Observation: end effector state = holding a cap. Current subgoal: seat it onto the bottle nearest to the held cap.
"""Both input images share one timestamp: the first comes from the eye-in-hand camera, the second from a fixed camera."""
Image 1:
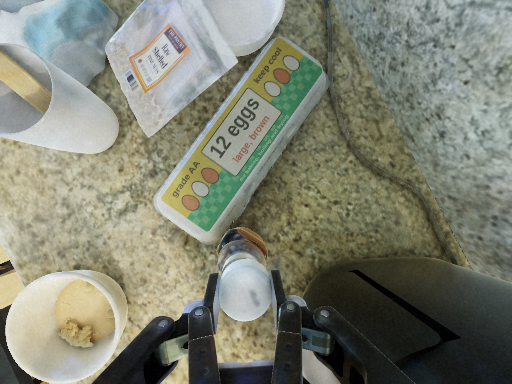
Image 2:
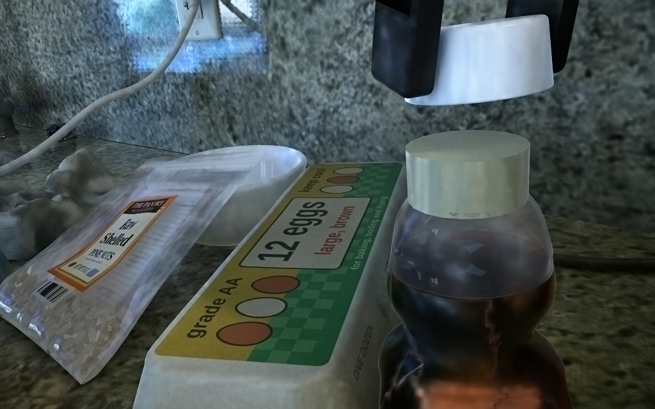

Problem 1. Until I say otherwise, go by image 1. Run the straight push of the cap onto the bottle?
Not yet. Swing the cap's back end 4.3 degrees away from the camera, pivoting on its leading end. Move the cap 4.1 mm left. Then slide it straight on.
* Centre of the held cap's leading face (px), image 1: (245, 284)
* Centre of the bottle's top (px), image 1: (240, 278)
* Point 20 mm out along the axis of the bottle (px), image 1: (240, 287)
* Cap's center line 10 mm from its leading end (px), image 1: (245, 289)
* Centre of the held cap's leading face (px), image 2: (477, 92)
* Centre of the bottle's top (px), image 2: (465, 144)
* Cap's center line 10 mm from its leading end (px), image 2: (474, 56)
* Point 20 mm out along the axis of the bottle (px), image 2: (464, 75)
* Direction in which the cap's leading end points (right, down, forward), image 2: [0.14, 0.95, 0.28]
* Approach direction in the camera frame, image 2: [0.09, 0.93, 0.35]
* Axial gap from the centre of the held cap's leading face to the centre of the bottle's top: 14.6 mm
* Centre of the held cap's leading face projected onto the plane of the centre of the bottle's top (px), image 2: (477, 142)
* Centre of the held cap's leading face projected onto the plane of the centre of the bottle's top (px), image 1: (245, 278)
